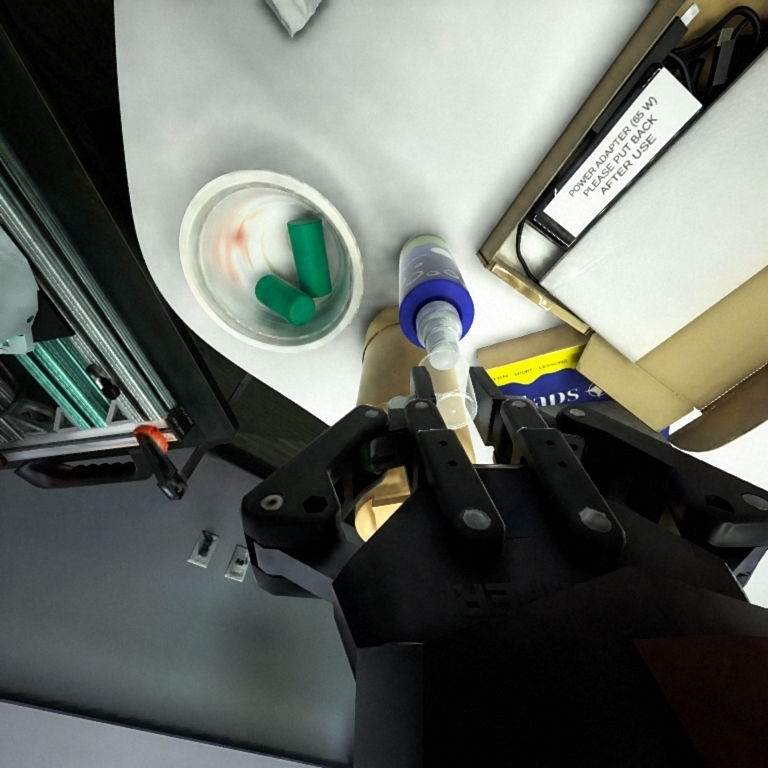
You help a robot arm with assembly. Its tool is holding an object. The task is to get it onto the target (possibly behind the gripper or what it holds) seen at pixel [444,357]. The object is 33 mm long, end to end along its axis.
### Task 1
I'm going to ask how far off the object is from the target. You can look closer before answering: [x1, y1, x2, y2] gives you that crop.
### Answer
[370, 320, 490, 440]
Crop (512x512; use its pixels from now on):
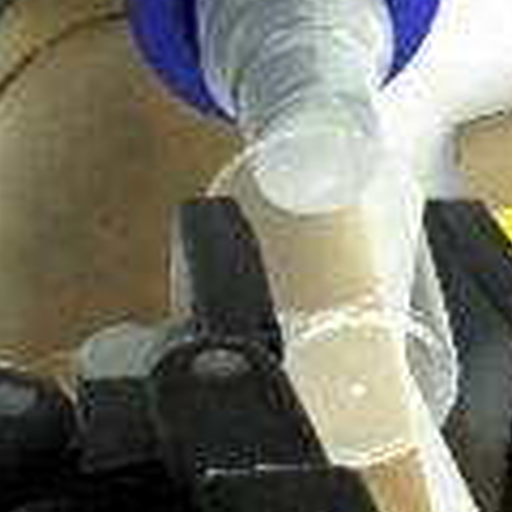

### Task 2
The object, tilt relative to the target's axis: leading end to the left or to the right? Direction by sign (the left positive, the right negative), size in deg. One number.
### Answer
3

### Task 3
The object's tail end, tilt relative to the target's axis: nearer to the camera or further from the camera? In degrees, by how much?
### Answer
1° nearer
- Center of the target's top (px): [317, 158]
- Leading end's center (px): [308, 225]
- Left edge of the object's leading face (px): [197, 250]
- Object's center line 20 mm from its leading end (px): [336, 319]
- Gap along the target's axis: 14.0 mm
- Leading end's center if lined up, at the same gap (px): [329, 217]
